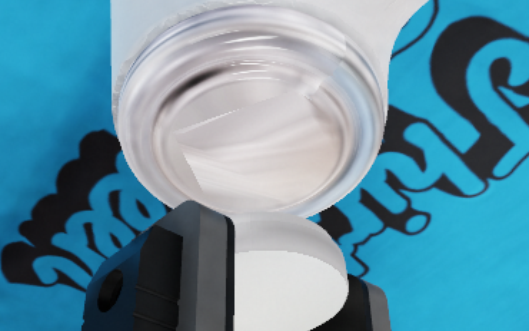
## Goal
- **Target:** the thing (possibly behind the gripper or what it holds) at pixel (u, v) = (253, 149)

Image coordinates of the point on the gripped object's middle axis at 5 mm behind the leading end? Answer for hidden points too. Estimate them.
(258, 283)

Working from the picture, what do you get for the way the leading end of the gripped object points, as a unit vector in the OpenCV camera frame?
[-0.08, -0.80, 0.59]

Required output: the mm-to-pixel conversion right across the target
4.9

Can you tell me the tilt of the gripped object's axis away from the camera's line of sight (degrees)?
56°

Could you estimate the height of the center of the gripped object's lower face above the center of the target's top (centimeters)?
3.2 cm

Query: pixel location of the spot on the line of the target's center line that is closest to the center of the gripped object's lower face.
(260, 271)

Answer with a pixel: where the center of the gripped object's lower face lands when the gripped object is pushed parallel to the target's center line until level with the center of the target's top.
(251, 136)

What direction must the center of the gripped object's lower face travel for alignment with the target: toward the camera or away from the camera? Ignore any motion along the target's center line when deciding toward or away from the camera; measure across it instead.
Away

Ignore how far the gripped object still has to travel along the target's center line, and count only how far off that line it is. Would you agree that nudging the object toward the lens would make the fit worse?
Yes

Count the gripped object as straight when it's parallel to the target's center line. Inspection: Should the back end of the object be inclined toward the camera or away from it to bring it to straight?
The back end should be inclined 7° toward the camera.

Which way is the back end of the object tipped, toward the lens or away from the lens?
Away from the lens
